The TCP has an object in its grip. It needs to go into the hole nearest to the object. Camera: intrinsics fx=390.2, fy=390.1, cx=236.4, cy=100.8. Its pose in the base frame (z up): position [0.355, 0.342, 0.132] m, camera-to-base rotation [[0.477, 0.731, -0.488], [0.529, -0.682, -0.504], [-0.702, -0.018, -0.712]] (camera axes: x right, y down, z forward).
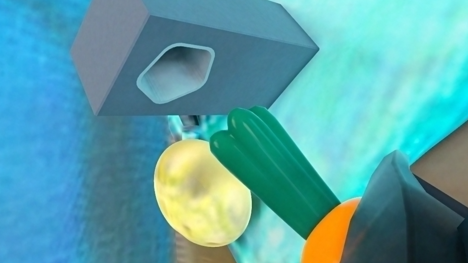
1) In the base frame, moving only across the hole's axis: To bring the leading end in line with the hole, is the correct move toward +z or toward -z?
+z

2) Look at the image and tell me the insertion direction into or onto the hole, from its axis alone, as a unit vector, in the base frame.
[-1.00, 0.00, 0.00]
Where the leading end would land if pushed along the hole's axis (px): (190, 60)
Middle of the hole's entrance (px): (177, 74)

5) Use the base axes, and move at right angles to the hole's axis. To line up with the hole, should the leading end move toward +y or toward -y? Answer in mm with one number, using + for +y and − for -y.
-5.5
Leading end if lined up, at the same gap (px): (216, 140)
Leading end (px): (231, 125)

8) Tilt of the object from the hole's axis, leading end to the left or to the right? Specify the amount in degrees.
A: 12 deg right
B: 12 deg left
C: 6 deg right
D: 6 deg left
B

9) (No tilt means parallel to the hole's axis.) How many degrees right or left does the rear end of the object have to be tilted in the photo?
12° left.

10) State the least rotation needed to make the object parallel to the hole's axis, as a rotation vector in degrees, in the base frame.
[0, -6, -10]
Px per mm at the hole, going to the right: 3.6

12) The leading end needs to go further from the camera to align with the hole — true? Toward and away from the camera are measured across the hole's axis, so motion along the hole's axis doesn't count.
Yes
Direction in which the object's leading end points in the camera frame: [-0.63, -0.60, 0.49]
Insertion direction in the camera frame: [-0.48, -0.73, 0.49]

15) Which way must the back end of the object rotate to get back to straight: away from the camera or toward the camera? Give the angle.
Away from the camera, 2°

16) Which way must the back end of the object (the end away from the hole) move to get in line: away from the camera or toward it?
Away from the camera
